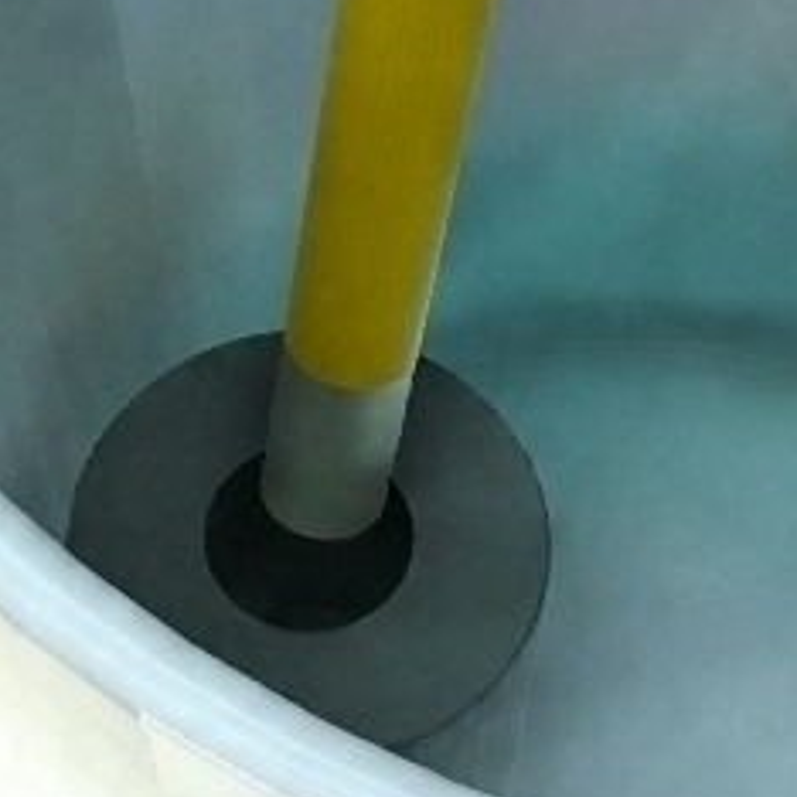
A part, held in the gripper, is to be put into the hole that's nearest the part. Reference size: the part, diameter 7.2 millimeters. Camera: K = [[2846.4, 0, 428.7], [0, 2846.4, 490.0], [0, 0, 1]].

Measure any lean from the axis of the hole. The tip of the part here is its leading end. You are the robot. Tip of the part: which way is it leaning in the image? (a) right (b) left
b
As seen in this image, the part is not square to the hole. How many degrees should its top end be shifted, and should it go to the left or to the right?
6 degrees, to the left
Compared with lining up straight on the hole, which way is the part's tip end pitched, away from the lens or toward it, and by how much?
Toward the lens, 11°
